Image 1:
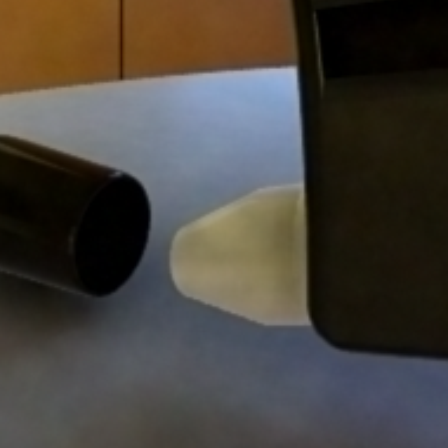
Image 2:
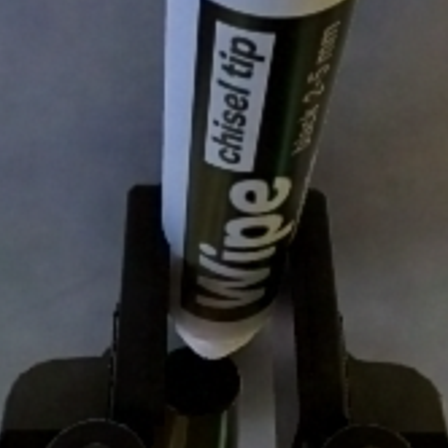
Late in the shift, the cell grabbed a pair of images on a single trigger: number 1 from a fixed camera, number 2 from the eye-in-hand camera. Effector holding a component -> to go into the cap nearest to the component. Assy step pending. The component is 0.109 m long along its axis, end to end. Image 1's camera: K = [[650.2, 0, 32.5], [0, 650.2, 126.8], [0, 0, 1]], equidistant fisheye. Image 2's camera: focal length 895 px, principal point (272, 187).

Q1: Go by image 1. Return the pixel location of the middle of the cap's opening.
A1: (114, 236)
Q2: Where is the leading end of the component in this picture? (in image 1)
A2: (189, 260)
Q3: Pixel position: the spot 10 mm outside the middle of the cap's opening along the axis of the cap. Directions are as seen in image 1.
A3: (180, 256)
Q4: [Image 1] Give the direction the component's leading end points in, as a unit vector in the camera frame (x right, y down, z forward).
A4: [-0.70, 0.16, 0.69]
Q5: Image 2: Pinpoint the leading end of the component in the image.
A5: (212, 337)
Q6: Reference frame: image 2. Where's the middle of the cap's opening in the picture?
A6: (197, 378)
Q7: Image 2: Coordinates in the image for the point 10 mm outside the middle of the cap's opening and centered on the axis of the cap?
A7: (201, 343)
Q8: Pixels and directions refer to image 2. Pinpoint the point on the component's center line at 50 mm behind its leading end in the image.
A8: (235, 180)
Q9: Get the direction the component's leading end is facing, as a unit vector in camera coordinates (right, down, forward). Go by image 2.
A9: [-0.11, 0.55, 0.83]
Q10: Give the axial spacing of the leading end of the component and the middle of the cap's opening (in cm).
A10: 1.24 cm
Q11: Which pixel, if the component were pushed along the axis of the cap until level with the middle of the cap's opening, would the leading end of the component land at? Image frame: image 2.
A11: (207, 381)
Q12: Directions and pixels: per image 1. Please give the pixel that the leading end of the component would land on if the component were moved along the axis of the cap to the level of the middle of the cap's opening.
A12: (105, 235)
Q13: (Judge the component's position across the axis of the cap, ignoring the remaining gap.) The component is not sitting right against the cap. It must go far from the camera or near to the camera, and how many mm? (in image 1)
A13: Far from the camera, by 1.9 mm.
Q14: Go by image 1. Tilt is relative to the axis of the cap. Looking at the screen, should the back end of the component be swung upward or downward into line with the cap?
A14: downward
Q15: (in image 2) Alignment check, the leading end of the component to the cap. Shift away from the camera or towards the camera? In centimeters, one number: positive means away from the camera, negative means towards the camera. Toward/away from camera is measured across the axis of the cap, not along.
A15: 0.04
